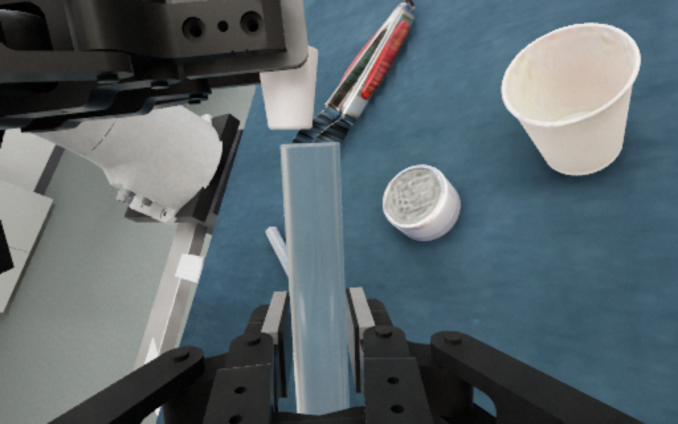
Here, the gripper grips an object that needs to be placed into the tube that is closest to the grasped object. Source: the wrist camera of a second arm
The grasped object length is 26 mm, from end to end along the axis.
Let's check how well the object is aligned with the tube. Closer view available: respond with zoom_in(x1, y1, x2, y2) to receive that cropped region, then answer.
zoom_in(230, 20, 380, 170)
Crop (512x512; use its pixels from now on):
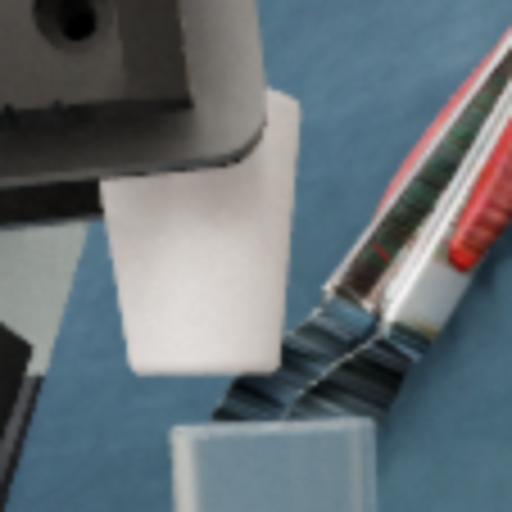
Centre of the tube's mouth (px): (272, 421)
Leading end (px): (205, 373)
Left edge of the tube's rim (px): (180, 425)
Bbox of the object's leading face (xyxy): [130, 371, 280, 374]
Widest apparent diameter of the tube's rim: 181 px
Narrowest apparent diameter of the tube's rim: 3 px
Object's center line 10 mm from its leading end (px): (201, 272)
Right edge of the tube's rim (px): (362, 418)
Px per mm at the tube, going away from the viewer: 0.2
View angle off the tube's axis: 90°
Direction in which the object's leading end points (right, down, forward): [0.02, 0.98, 0.20]
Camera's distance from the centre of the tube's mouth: 14.3 cm
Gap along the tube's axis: 5.2 mm
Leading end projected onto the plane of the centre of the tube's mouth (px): (208, 424)
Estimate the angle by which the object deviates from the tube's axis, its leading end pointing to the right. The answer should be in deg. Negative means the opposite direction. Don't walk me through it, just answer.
-1
